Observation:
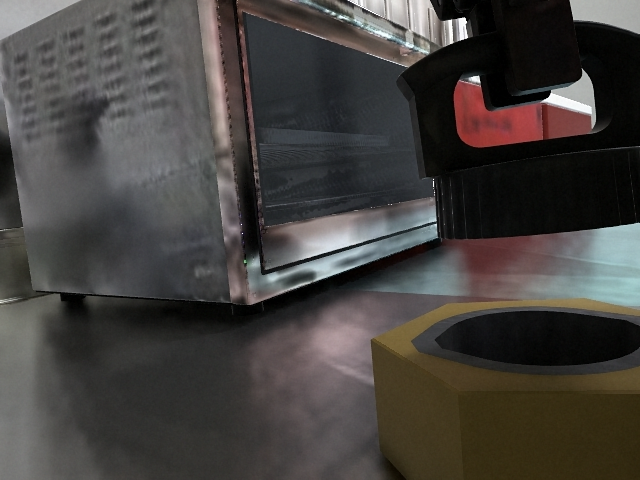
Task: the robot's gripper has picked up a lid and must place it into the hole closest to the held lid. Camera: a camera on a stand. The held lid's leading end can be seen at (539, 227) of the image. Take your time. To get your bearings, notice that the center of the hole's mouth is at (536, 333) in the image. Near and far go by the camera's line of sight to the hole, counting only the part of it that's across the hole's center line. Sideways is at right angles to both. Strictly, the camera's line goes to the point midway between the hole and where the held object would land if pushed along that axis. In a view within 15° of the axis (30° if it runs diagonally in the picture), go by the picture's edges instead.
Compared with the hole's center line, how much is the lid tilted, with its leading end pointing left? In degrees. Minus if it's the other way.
-3

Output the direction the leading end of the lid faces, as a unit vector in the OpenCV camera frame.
[0.12, 0.99, 0.04]

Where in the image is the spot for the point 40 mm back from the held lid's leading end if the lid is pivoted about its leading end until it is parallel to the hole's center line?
(533, 109)

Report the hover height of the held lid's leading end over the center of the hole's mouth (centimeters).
4.37 cm

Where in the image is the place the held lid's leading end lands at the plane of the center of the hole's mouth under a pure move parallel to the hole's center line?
(545, 350)

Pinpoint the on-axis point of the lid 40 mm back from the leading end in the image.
(527, 111)

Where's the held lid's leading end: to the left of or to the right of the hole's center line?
right

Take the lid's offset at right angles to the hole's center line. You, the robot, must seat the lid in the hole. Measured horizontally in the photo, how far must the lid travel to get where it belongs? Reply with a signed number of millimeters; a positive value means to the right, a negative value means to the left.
-2.8 mm

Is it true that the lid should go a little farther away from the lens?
Yes

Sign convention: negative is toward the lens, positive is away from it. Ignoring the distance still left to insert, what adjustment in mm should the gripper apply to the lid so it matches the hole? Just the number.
20.3

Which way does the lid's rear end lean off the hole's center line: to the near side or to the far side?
far side

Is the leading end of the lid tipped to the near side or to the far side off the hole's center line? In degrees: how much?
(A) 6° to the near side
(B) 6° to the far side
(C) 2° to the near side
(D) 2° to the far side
C
